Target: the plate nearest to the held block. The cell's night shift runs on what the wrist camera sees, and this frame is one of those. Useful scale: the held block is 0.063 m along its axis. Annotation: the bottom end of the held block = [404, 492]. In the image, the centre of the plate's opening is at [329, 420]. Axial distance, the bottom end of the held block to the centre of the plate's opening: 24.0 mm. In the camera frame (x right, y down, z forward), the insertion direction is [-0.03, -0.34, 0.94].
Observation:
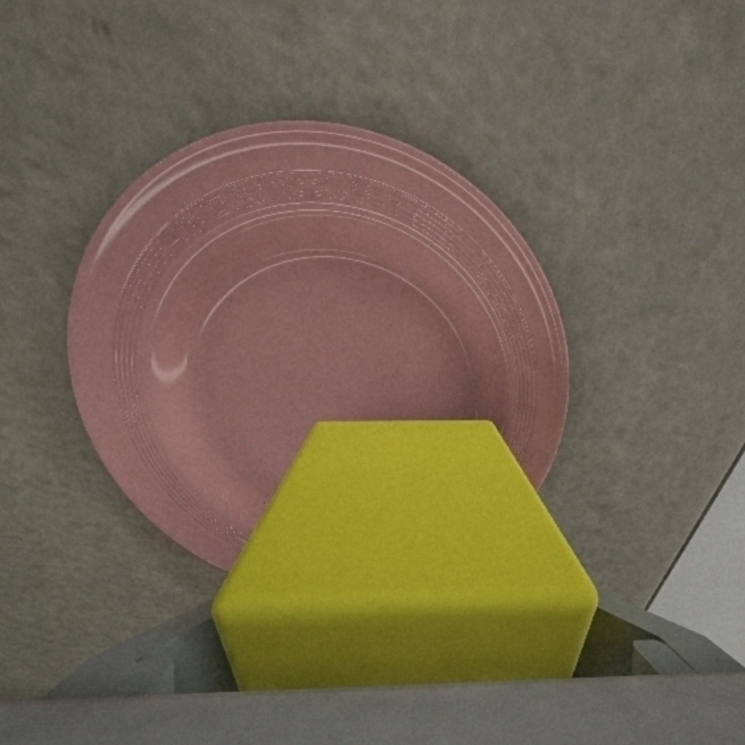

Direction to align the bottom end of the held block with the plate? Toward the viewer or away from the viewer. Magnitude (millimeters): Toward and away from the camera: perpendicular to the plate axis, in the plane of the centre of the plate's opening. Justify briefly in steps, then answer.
Leading end at [404, 492], plate at [329, 420]
Gap along the axis ≈ 24.0 mm
Pushed straight in, it lands at [404, 459]
Its miss has a component of 22.1 px away from the viewer
Scale that way ≈ 2.1 px/mm
Offset = 22.1 / 2.1 = 10.5 mm
So: toward, 10.5 mm
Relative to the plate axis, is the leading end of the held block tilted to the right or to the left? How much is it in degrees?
left, 1°
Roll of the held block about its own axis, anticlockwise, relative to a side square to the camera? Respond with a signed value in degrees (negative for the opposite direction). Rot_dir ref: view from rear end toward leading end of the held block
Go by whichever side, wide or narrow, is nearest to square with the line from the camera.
-1
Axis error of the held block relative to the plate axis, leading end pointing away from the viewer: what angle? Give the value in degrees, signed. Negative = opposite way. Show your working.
Leading end at [404, 492]
50 mm back along its center line: [407, 638]
If it were straight, that would be at [405, 630]
The difference has a component of 7.7 px away from the viewer
At about 3.28 px/mm, that's 7.7 / 3.28 = 2.3 mm
Its rear end leans asin(2.3 / 50) = 3° that way, so its leading end points toward the viewer
So: -3
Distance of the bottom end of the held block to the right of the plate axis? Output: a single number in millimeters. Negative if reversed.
34.9
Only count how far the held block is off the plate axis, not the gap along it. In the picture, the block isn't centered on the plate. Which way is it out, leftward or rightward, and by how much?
Rightward, 34.9 mm
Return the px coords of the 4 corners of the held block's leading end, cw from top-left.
[314, 419], [492, 418], [476, 550], [331, 554]
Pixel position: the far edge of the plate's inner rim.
[297, 588]
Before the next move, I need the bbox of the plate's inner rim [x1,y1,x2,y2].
[75, 131, 559, 591]
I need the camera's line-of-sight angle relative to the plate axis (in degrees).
26°
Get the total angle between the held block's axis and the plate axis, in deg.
3°
